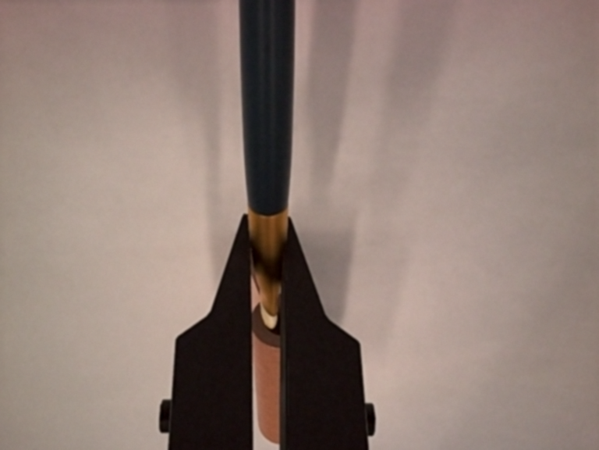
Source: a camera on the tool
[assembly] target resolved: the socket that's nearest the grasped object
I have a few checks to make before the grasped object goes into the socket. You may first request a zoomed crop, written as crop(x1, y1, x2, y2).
crop(210, 270, 350, 410)
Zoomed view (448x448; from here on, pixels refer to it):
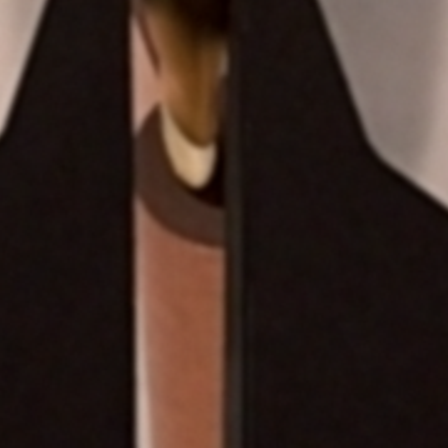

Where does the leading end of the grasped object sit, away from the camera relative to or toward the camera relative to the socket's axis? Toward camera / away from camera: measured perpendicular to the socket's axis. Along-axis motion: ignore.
Toward

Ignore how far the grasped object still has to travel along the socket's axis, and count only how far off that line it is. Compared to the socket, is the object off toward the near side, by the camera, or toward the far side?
Toward the near side, 4.1 mm.

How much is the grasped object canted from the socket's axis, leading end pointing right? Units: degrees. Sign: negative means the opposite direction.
-1.0

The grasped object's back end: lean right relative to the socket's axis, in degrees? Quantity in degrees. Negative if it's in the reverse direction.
+1.0

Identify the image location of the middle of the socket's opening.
(231, 159)

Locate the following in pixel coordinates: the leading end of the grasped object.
(187, 170)

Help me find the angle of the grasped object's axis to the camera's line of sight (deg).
29.7°

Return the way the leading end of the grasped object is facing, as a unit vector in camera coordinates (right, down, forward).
[-0.03, 0.61, 0.79]

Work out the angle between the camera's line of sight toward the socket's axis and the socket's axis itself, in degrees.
31.2°

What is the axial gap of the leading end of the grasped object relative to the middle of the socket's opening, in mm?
5.4 mm

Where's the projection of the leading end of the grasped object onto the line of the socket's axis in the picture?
(230, 121)

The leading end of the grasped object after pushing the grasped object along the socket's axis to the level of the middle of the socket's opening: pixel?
(188, 208)
